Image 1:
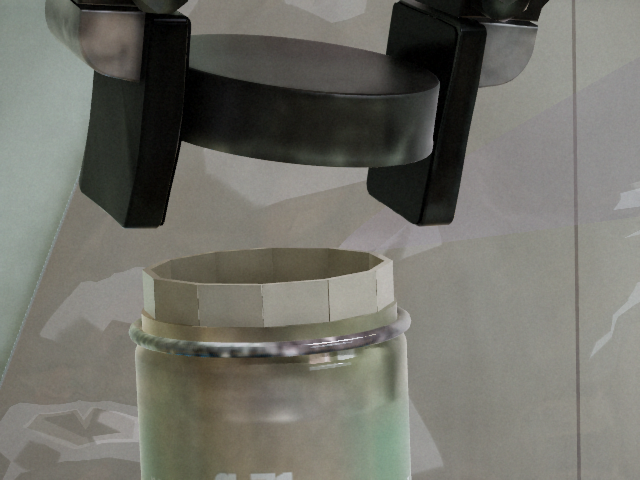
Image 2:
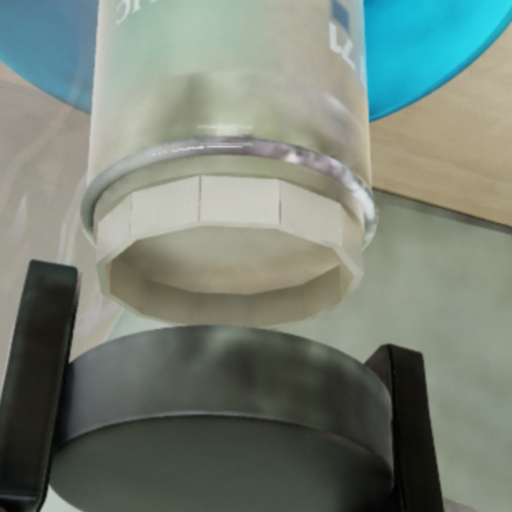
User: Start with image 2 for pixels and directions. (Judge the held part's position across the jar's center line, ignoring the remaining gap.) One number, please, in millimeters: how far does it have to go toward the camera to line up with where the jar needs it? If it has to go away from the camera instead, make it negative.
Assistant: -6 mm
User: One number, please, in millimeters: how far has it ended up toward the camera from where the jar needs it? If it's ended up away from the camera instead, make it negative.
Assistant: +6 mm
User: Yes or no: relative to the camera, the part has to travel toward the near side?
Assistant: No
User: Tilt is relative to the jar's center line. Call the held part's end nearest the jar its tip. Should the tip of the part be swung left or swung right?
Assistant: It should be swung left.
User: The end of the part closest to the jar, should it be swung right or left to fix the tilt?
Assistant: It should be swung left.
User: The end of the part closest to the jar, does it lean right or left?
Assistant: It leans right.
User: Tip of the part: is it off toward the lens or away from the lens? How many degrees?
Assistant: Away from the lens, 11°
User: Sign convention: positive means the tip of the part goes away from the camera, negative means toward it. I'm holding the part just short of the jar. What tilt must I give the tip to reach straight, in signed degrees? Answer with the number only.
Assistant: -11
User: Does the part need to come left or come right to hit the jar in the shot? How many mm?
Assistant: Right, 1 mm
